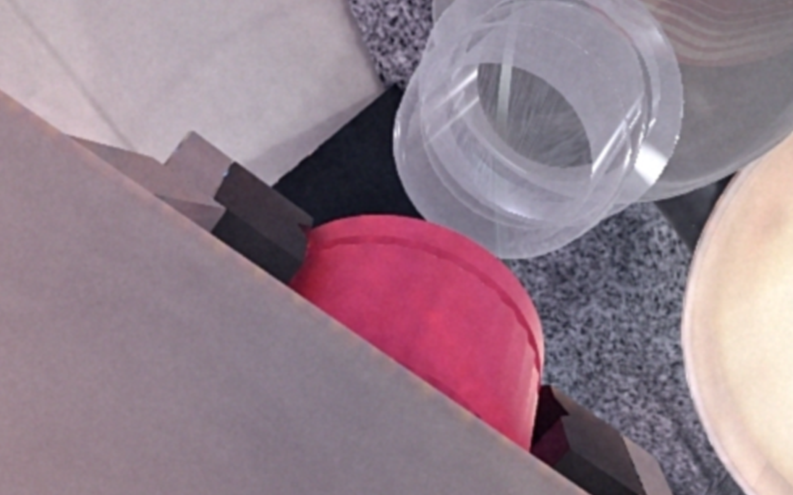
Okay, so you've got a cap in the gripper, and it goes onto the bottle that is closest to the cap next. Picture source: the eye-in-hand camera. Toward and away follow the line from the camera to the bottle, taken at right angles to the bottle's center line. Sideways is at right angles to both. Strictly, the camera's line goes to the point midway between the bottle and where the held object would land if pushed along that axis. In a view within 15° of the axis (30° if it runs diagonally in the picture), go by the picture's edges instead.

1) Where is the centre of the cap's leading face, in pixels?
(394, 344)
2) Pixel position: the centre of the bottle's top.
(496, 158)
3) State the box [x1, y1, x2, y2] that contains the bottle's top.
[392, 45, 610, 261]
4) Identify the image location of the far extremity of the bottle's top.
(436, 233)
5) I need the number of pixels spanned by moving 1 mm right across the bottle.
9.0
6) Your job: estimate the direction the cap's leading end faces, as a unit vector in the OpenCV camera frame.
[0.20, -0.60, 0.77]
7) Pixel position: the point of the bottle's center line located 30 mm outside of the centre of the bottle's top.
(385, 285)
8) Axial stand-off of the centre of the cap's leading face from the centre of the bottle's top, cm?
2.1 cm
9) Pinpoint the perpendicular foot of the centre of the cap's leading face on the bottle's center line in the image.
(424, 241)
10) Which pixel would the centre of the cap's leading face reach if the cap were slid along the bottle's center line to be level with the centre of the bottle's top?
(465, 254)
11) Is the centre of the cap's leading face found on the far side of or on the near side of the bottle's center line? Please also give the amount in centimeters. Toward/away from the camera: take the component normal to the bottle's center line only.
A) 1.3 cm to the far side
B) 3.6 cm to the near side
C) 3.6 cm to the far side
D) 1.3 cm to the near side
A
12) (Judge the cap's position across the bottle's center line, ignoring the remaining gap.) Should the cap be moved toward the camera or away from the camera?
toward the camera
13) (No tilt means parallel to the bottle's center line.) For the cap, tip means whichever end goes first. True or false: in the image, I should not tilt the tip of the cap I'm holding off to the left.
True
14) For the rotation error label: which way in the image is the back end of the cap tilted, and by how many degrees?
Right, 13°
